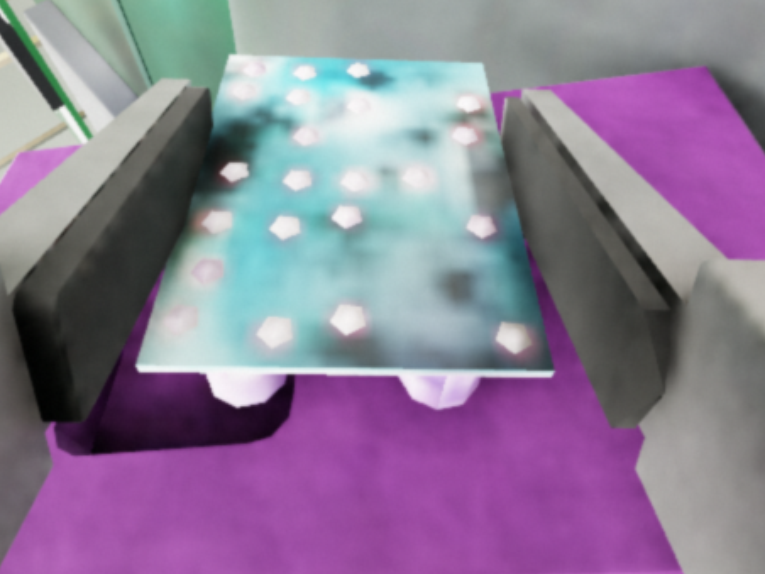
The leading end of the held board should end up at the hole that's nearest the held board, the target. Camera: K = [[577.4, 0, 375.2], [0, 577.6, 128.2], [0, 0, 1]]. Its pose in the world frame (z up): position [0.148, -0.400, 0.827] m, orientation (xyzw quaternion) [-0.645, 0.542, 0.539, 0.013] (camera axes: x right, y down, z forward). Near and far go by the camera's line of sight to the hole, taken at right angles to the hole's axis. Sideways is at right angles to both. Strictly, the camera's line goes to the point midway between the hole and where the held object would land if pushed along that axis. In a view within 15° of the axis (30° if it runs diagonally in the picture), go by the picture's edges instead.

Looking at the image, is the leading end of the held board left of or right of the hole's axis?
right
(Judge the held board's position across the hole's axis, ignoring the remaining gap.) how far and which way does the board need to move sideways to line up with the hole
23 mm left
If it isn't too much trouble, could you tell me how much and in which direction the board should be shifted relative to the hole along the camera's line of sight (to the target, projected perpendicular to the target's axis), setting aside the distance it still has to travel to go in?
14 mm away from the camera
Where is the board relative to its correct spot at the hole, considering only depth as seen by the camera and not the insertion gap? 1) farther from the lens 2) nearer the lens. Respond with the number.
2
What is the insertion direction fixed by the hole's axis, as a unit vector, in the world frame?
[-1.00, 0.00, 0.00]
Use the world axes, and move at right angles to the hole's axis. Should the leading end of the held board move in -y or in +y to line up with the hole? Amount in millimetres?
+y, 19 mm
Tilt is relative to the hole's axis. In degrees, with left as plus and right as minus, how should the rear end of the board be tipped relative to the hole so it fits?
+11°
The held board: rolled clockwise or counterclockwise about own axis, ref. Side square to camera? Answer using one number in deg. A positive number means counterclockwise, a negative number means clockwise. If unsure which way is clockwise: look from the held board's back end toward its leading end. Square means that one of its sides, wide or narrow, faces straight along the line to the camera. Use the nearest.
-1
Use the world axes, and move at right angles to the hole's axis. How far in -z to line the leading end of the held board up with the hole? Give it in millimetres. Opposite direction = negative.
-19
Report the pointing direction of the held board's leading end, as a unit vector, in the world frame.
[-0.98, 0.14, 0.16]
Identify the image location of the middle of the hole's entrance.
(201, 291)
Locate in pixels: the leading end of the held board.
(349, 250)
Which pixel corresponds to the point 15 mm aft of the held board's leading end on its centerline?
(351, 185)
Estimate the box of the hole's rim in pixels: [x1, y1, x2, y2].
[42, 171, 316, 457]
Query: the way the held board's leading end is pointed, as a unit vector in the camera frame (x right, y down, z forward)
[-0.04, 0.73, 0.68]
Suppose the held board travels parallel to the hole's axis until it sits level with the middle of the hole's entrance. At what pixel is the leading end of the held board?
(359, 277)
